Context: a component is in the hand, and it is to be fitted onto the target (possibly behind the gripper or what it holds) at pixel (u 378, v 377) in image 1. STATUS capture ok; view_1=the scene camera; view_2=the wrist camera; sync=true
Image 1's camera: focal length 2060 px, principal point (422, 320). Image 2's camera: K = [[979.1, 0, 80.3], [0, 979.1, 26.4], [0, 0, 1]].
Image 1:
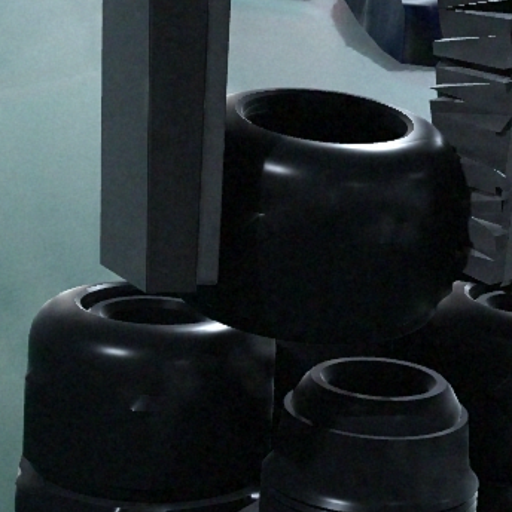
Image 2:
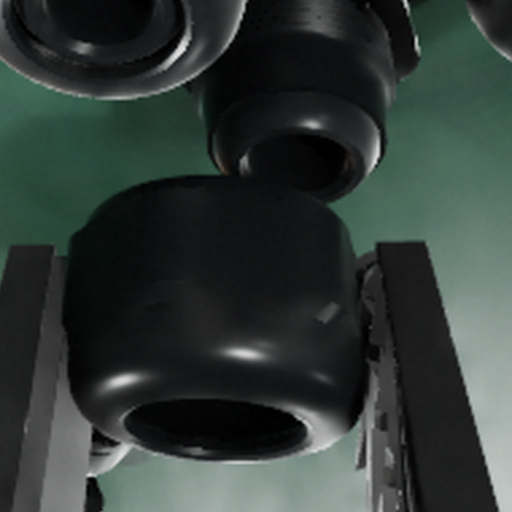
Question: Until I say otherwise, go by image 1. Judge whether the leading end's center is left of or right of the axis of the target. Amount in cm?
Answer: Left, 1.17 cm
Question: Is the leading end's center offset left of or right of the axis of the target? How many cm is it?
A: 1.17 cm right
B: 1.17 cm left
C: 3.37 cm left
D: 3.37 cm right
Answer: B
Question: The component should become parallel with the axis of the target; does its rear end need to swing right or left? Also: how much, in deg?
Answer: Left, 2.4°
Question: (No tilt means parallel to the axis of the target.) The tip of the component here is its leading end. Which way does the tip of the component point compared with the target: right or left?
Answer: Left
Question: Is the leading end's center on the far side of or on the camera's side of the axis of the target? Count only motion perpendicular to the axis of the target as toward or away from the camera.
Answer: Camera's side
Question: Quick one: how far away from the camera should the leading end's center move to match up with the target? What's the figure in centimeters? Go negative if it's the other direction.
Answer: 0.36
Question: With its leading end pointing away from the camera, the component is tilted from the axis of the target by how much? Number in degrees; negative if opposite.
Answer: 5.8
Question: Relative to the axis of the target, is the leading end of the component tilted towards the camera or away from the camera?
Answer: Away
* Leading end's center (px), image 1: (304, 292)
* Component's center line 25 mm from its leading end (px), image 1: (324, 126)
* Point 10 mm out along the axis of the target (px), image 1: (384, 312)
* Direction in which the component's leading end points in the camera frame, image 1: [-0.13, 0.92, 0.37]
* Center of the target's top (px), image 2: (296, 169)
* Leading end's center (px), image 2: (214, 241)
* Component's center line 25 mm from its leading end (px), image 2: (214, 420)
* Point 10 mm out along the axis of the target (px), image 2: (300, 225)
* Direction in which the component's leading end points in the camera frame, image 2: [0.08, -0.77, 0.63]
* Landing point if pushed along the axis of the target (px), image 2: (214, 168)
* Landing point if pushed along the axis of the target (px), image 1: (297, 379)
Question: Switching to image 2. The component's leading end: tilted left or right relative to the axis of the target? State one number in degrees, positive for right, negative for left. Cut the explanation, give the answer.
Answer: -0.4
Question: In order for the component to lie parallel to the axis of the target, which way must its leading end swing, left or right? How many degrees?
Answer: Right, 0.4°
